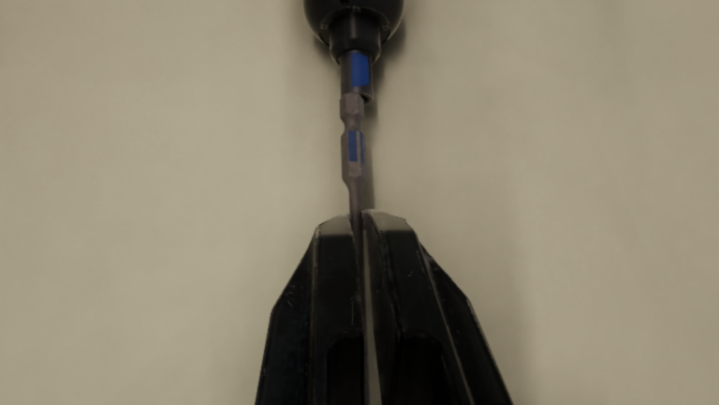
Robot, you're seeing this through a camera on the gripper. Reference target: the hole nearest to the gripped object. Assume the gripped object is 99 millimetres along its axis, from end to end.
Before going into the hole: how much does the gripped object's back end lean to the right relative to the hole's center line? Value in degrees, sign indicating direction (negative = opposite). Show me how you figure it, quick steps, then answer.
Leading end at [351, 96]
30 mm back along its center line: [355, 194]
If it were straight, that would be at [354, 196]
The difference has a component of 0.7 px to the right
At about 3.6 px/mm, that's 0.7 / 3.6 = 0.2 mm
Its back end leans asin(0.2 / 30) = 0° that way
=> 0

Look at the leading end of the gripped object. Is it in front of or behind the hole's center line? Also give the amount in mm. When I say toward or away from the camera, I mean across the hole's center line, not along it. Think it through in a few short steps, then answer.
Leading end at [351, 96], hole at [357, 100]
Gap along the axis ≈ 3.0 mm
Pushed straight in, it lands at [351, 87]
Its miss has a component of 13.1 px toward the viewer
Scale that way ≈ 1.55 px/mm
Offset = 13.1 / 1.55 = 8.5 mm
=> 8.5 mm in front

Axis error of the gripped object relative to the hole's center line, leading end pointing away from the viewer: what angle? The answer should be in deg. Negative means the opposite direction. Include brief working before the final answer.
Leading end at [351, 96]
30 mm back along its center line: [355, 194]
If it were straight, that would be at [354, 196]
The difference has a component of 1.0 px toward the viewer
At about 0.81 px/mm, that's 1.0 / 0.81 = 1.2 mm
Its back end leans asin(1.2 / 30) = 2° that way, so its leading end points away from the viewer
=> 2
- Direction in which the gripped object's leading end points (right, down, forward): [-0.04, -0.97, 0.25]
